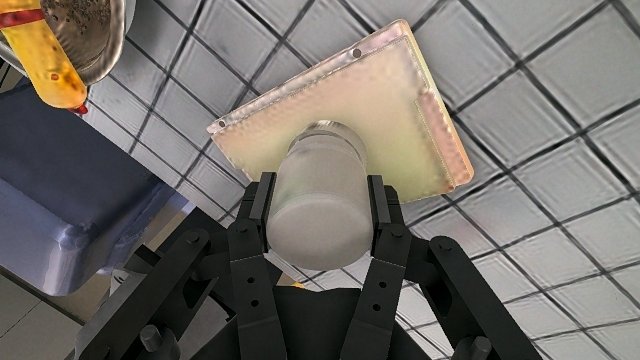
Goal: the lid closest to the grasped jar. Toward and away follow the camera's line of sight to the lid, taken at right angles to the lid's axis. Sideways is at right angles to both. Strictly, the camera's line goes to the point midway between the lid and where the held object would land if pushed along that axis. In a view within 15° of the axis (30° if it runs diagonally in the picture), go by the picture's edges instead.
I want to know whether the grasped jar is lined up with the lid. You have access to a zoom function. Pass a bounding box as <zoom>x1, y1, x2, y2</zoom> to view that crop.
<zoom>170, 60, 390, 280</zoom>
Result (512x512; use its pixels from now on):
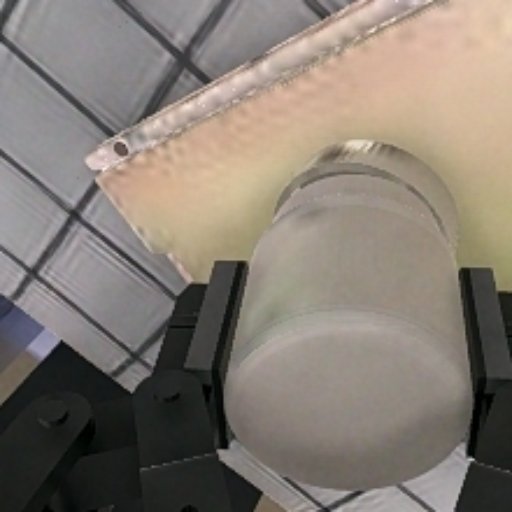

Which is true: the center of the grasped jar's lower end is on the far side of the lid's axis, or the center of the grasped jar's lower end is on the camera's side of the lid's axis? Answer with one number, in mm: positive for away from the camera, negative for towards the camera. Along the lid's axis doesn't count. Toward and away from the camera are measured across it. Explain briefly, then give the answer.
Leading end at (354, 249), lid at (359, 246)
Gap along the axis ≈ 7.5 mm
Pushed straight in, it lands at (364, 233)
Its miss has a component of 13.6 px towards the camera
Scale that way ≈ 3.18 px/mm
Offset = 13.6 / 3.18 = 4.3 mm
Answer: -4.3

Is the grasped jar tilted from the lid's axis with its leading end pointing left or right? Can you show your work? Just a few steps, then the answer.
Leading end at (354, 249)
50 mm back along its center line: (348, 401)
If it were straight, that would be at (275, 390)
The difference has a component of 68.2 px right
At about 5.19 px/mm, that's 68.2 / 5.19 = 13.1 mm
Its tail end leans asin(13.1 / 50) = 15° that way, so its leading end points left
Answer: Left
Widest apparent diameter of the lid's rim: 170 px
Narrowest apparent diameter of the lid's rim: 133 px
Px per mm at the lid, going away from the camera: 3.1
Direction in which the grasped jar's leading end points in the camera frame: [0.03, -0.61, 0.79]
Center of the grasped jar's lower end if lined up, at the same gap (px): (349, 262)
